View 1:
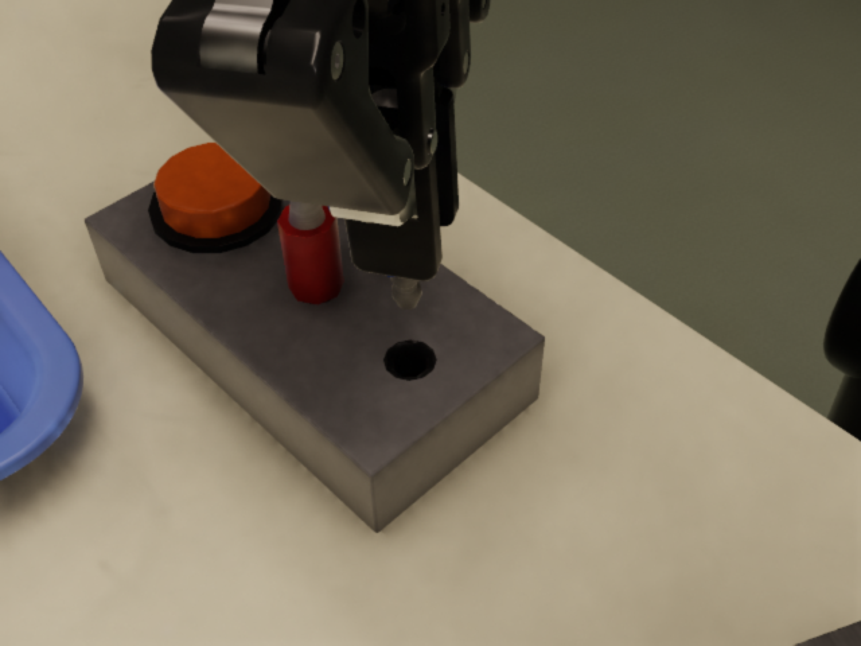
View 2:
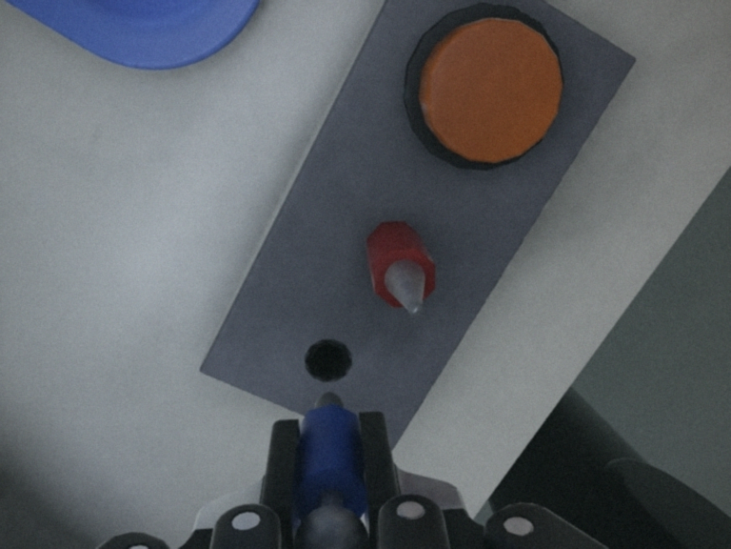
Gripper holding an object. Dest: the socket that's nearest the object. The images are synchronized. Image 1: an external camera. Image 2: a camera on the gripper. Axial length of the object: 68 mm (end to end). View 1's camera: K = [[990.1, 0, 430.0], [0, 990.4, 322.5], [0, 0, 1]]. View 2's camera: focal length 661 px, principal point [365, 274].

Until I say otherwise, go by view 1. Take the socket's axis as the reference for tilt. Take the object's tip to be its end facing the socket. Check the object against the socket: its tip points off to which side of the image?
Right
